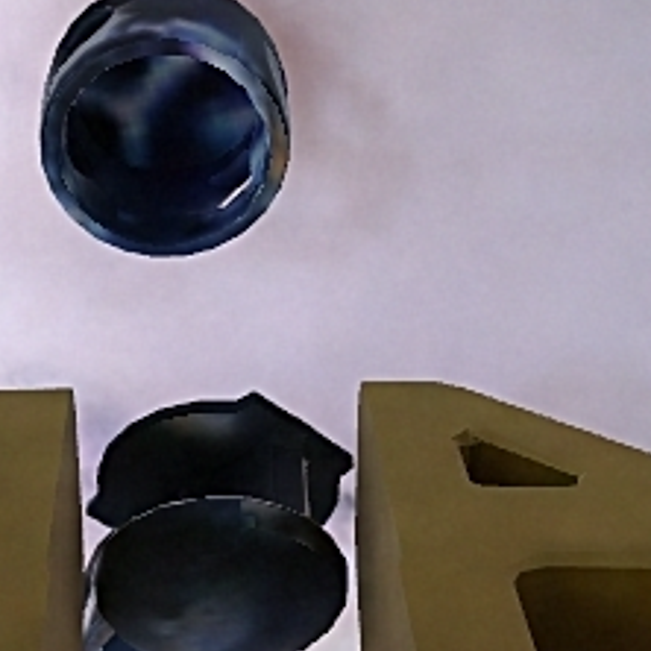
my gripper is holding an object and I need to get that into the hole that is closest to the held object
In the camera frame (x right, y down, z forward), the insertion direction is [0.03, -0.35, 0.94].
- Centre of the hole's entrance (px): (164, 152)
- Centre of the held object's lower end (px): (217, 475)
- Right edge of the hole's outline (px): (268, 153)
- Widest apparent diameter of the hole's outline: 207 px
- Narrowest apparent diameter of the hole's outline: 184 px
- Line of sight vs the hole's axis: 28 degrees
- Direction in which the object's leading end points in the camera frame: [0.01, -0.59, 0.81]
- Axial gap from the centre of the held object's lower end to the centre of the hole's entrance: 2.2 cm
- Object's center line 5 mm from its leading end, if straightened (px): (218, 537)
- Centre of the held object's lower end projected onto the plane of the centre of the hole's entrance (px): (215, 264)

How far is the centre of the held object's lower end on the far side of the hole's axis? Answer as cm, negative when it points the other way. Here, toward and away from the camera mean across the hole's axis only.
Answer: +0.8

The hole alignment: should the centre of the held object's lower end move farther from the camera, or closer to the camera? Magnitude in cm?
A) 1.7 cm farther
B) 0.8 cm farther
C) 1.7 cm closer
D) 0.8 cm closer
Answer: D

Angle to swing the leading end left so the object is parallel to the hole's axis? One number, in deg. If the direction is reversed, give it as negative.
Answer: -1

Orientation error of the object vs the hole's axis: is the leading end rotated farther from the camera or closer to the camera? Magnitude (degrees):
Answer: 15 degrees closer
